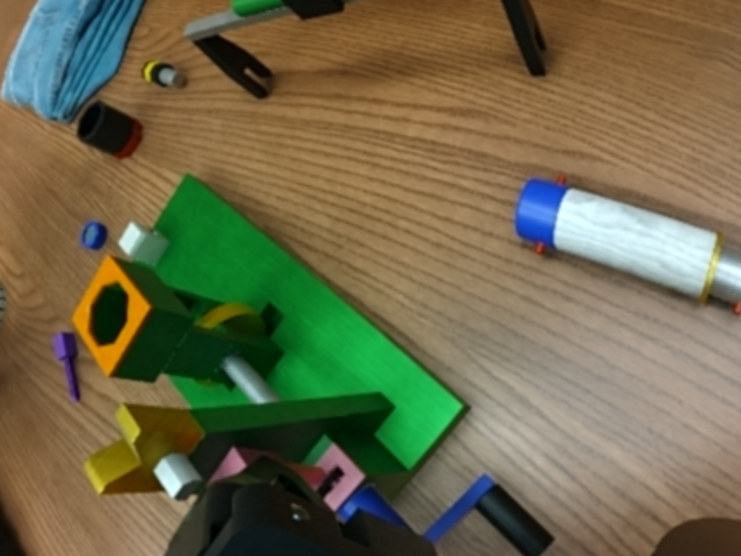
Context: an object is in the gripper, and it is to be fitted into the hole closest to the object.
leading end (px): [313, 488]
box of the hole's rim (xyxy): [306, 464, 345, 508]
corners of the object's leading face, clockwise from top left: [324, 468], [329, 474], [302, 508], [297, 502]
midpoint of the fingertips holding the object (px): [258, 486]
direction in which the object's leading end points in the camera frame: [0.73, 0.26, 0.63]
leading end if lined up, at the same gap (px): [311, 488]
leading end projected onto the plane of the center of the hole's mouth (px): [326, 487]

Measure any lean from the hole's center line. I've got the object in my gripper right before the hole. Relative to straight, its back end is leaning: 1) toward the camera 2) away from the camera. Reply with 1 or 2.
2

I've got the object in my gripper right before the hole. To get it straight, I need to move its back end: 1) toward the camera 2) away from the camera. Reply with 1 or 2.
1

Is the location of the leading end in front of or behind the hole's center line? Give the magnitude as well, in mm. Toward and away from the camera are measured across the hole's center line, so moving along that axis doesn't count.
0.5 mm in front
